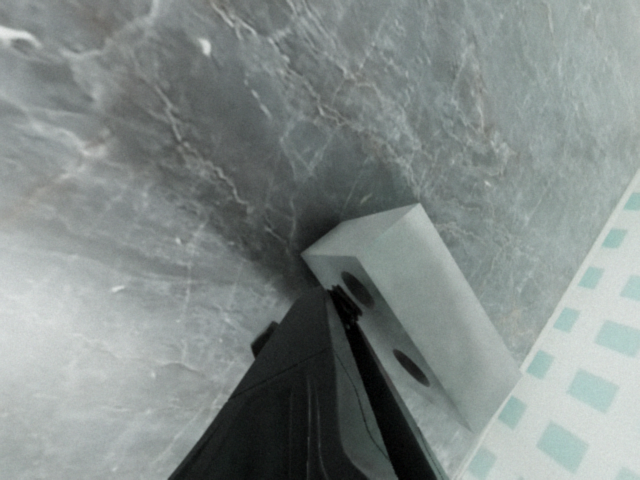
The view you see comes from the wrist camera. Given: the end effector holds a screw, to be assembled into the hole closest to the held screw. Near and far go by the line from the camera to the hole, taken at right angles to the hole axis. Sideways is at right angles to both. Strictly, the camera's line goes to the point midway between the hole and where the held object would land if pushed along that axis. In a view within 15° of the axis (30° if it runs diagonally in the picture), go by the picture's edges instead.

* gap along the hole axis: 2.8 mm
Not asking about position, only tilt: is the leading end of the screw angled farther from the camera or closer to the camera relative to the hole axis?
closer
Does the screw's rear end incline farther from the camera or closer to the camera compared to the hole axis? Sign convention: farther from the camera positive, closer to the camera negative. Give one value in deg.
15
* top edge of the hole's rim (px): (341, 271)
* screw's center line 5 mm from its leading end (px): (339, 308)
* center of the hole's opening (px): (357, 290)
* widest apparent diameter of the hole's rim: 50 px
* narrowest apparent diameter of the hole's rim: 14 px
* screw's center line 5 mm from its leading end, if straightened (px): (339, 308)
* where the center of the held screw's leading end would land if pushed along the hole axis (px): (356, 292)
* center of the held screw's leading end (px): (350, 298)
